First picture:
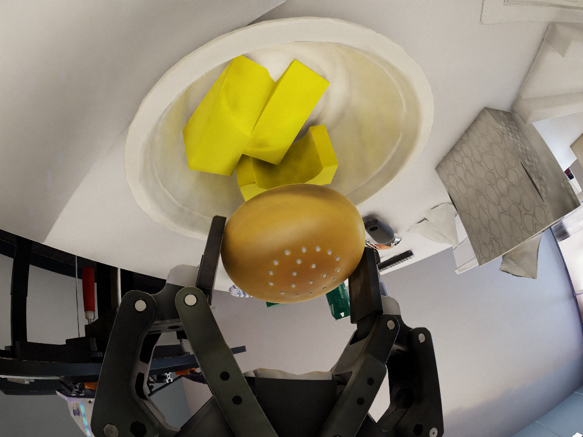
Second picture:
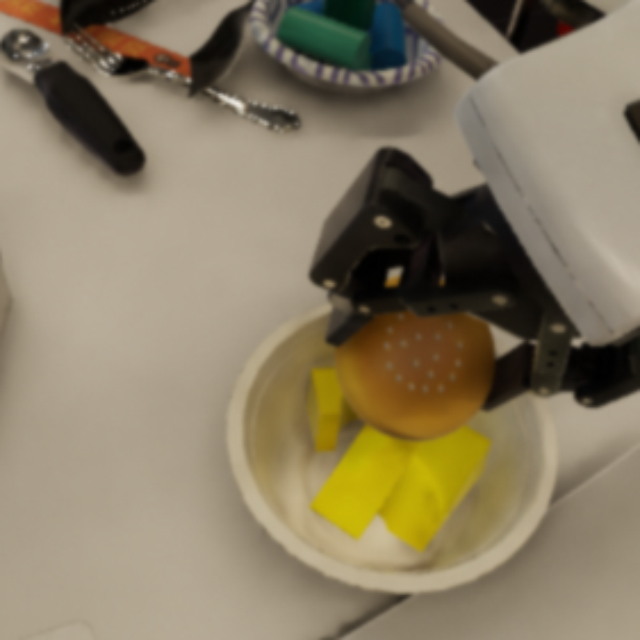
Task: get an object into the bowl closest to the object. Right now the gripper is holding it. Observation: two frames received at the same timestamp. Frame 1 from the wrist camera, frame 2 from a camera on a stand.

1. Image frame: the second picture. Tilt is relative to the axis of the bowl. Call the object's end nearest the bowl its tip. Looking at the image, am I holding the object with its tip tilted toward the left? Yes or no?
Yes
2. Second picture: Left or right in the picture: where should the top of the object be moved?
Left
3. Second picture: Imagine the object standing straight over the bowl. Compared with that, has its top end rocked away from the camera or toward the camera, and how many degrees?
Toward the camera, 22 degrees.
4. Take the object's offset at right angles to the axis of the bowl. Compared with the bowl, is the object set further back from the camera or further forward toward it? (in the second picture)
Further back
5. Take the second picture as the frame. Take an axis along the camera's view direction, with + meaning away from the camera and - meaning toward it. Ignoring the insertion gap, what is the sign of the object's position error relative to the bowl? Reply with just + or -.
+
